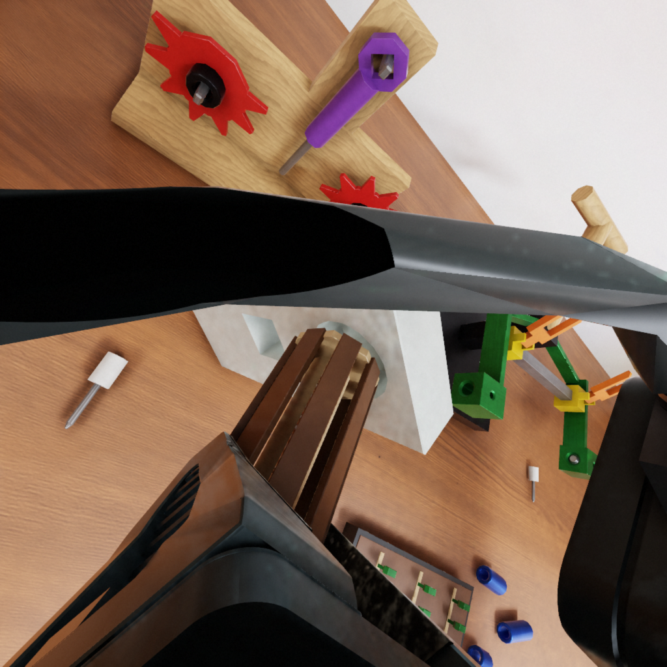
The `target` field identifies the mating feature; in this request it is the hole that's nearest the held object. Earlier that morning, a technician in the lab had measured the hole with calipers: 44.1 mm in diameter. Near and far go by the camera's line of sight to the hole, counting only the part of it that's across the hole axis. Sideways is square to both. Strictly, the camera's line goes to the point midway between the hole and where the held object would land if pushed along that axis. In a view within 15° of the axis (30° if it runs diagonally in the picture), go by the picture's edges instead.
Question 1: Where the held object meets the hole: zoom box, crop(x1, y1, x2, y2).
crop(110, 280, 420, 590)
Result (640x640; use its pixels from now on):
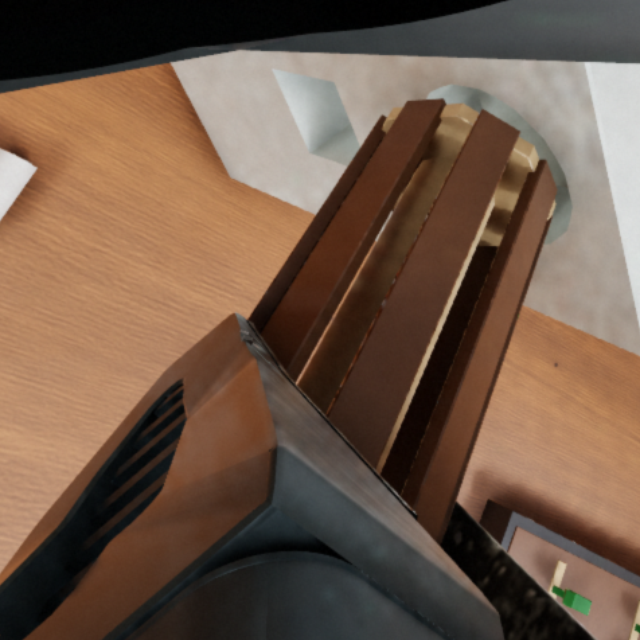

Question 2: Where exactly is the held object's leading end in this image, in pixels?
(460, 175)

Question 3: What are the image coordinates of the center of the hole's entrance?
(490, 168)

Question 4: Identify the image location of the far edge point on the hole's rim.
(454, 199)

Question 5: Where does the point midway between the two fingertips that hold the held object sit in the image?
(319, 428)

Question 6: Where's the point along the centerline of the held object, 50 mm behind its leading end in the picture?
(361, 378)

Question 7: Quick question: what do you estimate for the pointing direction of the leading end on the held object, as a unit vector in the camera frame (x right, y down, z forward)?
[0.34, -0.63, 0.70]

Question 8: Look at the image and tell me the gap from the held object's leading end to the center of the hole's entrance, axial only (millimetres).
9.6 mm

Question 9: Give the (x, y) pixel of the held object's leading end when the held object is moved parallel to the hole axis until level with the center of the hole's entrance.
(487, 151)

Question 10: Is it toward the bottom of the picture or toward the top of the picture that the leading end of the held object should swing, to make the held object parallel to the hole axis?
down

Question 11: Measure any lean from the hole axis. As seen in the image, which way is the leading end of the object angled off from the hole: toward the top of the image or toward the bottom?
top

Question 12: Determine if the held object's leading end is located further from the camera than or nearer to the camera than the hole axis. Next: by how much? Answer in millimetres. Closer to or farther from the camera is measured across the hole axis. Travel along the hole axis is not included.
nearer, 3.9 mm

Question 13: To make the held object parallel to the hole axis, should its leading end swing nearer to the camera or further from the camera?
nearer

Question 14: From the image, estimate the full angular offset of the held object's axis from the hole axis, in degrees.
20°
